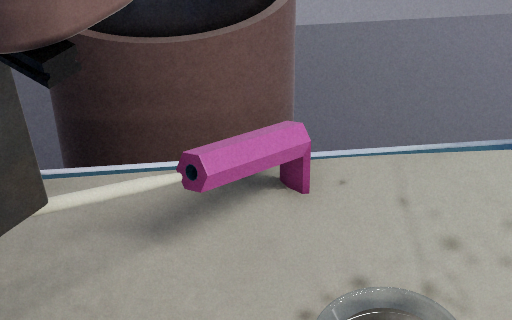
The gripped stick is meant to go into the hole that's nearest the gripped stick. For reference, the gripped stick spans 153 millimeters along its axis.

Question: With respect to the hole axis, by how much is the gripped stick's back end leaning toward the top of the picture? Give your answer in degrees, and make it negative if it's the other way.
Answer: 4
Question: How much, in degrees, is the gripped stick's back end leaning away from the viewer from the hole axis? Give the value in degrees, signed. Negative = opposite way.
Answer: -2
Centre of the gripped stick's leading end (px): x=179, y=177
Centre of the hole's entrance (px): x=191, y=172
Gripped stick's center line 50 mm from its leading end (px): x=64, y=202
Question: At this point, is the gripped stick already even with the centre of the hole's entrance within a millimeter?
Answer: No
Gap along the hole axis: 5.6 mm
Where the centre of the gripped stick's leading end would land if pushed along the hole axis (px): x=191, y=173
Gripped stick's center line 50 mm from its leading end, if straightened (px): x=64, y=215
